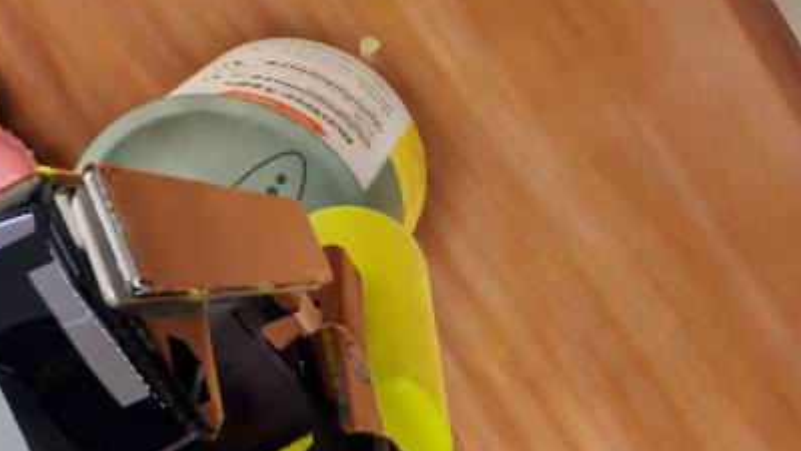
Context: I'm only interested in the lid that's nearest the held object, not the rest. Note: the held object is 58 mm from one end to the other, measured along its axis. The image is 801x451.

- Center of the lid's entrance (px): (220, 258)
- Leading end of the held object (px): (347, 279)
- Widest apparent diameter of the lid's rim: 304 px
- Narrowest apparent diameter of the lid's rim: 261 px
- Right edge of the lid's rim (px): (367, 267)
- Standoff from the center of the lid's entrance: 11.8 mm
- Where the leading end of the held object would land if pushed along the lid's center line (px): (361, 254)

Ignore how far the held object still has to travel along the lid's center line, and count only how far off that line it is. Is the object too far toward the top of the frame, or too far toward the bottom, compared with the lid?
Too far toward the top

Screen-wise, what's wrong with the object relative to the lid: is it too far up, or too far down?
It's too far up on the screen.

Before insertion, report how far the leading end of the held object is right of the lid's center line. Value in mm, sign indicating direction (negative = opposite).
28.6

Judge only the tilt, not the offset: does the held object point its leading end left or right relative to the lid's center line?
Left

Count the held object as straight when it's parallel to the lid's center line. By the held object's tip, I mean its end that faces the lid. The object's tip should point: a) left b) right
b
